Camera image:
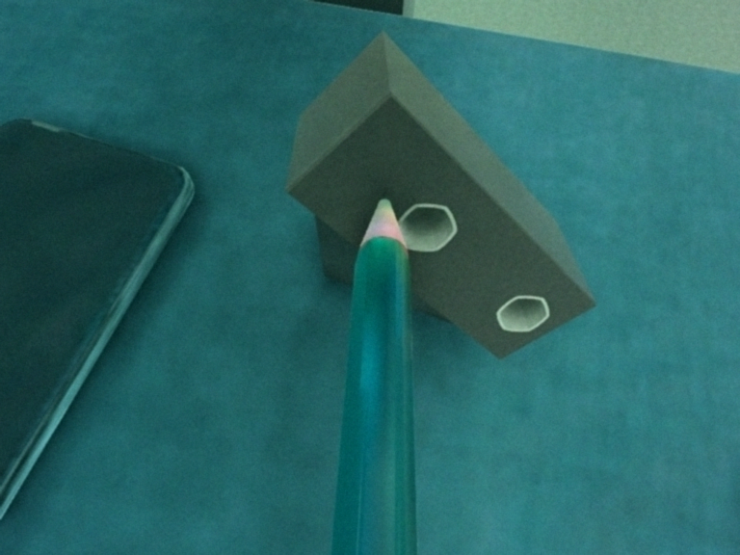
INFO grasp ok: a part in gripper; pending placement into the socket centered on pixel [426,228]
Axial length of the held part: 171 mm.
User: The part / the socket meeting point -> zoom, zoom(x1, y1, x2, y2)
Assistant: zoom(260, 50, 570, 360)
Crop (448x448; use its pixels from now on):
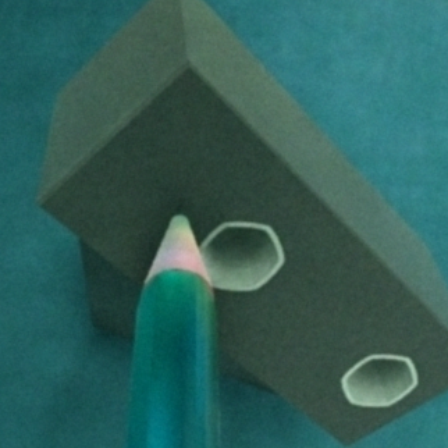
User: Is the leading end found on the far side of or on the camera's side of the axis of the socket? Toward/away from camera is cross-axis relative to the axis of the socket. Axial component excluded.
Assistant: camera's side
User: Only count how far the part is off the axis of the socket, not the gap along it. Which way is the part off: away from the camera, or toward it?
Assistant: toward
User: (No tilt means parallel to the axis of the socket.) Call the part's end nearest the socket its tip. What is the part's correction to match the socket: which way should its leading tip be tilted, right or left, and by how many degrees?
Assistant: Left, 3 degrees
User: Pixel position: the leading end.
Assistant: [180, 206]
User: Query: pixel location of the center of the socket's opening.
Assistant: [240, 257]
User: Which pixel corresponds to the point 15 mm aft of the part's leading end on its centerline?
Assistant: [177, 294]
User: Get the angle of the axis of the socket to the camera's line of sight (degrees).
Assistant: 37
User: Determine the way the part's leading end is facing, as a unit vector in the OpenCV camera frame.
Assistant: [0.04, -0.68, 0.74]
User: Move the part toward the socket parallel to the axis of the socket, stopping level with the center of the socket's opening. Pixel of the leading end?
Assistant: [179, 200]
